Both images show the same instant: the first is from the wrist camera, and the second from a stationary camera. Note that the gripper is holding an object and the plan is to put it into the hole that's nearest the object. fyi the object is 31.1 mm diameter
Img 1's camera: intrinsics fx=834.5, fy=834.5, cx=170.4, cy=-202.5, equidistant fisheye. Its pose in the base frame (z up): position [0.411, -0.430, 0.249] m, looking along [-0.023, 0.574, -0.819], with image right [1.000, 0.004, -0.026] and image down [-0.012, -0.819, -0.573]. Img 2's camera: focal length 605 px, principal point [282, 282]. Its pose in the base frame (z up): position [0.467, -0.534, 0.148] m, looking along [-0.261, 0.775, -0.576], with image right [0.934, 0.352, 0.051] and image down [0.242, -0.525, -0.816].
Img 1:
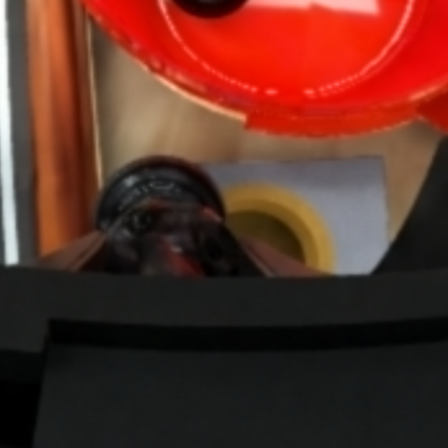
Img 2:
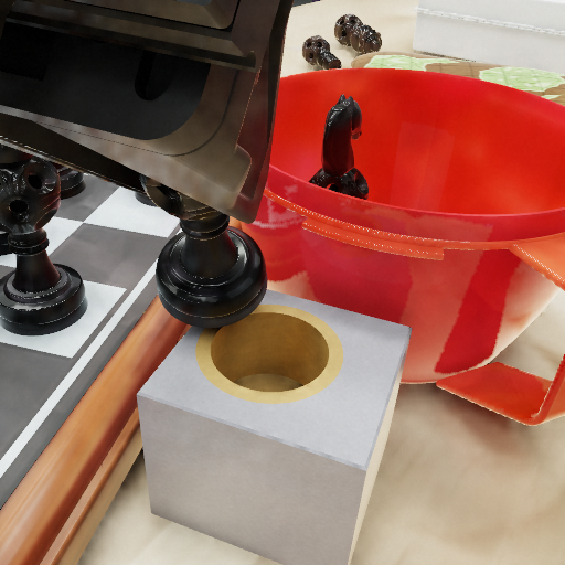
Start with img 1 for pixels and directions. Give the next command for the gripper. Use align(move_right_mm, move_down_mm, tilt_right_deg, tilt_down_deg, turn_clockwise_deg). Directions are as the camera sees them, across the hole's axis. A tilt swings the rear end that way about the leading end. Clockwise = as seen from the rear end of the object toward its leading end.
align(21.8, 10.4, -4, -18, 0)
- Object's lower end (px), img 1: [160, 218]
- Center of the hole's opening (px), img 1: [252, 261]
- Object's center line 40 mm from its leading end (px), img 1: [167, 259]
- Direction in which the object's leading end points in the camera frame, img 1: [-0.05, 0.30, 0.95]
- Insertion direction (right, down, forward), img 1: [0.03, 0.57, 0.82]
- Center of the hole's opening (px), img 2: [270, 349]
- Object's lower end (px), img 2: [213, 282]
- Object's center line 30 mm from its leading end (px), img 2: [202, 208]
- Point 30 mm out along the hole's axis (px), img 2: [274, 255]
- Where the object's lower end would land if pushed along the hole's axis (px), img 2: [213, 307]
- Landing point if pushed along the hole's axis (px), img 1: [161, 222]

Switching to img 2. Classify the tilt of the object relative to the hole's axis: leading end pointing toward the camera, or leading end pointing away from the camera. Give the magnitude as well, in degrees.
Away, 18°

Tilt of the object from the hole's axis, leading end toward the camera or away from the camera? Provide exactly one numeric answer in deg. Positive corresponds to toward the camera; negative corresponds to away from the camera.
-18

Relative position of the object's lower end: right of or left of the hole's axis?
Left
